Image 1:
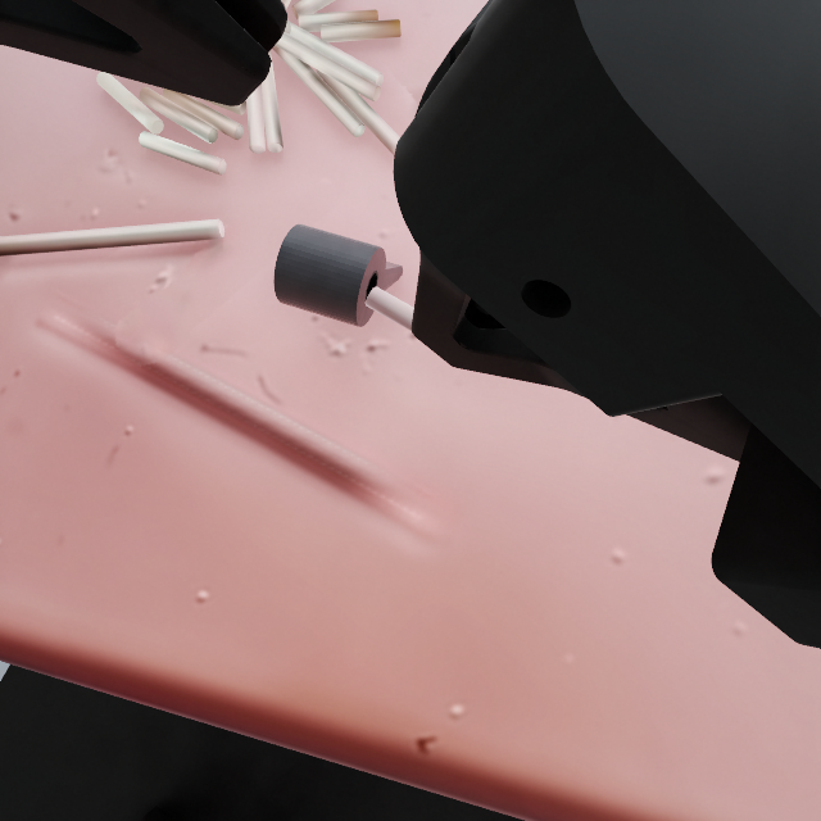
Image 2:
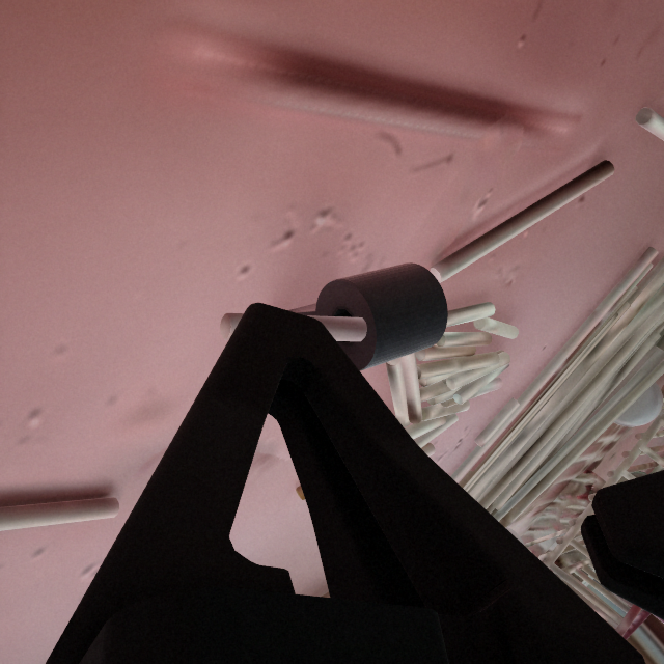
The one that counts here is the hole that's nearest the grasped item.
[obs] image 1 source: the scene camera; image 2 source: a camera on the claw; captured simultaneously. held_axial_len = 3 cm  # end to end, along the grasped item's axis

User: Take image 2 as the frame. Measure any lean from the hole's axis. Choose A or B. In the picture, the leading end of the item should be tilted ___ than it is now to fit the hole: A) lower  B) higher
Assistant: B

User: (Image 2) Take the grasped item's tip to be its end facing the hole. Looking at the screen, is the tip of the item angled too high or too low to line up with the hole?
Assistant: Too low

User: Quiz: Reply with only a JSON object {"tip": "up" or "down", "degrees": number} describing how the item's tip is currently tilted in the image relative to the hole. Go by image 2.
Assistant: {"tip": "down", "degrees": 14}

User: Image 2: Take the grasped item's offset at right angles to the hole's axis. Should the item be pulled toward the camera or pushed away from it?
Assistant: pushed

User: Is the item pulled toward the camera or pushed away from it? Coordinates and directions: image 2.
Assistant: pulled

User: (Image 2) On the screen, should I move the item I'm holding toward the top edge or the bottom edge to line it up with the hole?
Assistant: top

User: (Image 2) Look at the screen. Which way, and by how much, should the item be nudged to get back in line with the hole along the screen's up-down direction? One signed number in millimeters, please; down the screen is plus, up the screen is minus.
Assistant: -1.6 mm
